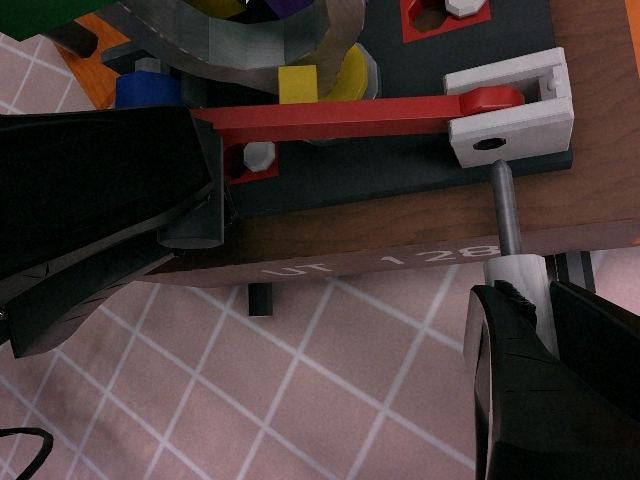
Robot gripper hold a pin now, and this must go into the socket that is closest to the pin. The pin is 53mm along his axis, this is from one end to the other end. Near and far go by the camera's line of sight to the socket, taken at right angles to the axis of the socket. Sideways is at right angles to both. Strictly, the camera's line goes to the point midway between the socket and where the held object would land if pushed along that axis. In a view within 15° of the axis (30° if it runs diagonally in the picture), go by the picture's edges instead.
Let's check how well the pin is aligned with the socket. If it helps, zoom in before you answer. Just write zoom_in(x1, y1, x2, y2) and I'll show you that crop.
zoom_in(390, 130, 560, 300)
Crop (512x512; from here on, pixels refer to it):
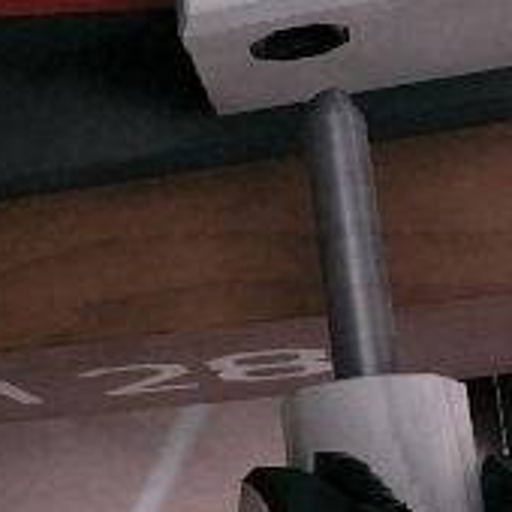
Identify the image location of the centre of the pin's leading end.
(329, 93)
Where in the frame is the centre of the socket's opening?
(299, 42)
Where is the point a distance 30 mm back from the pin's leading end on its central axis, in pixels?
(376, 439)
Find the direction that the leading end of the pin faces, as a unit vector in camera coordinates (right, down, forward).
[-0.03, -0.97, 0.26]
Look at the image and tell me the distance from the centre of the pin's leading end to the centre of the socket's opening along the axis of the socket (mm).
4 mm
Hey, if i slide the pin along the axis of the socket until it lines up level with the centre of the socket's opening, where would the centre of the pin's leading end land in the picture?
(323, 49)
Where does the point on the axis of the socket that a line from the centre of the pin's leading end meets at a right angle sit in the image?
(304, 86)
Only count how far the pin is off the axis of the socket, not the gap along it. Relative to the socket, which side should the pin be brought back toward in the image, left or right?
Left
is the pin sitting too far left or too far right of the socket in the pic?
too far right
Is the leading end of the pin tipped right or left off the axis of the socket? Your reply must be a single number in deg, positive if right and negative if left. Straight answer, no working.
-1
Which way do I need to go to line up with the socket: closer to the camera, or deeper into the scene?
Closer to the camera.
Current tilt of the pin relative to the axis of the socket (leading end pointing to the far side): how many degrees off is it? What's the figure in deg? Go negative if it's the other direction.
4
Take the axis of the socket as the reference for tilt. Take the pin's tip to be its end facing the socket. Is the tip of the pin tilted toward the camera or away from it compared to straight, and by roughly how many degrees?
Away from the camera, 4°
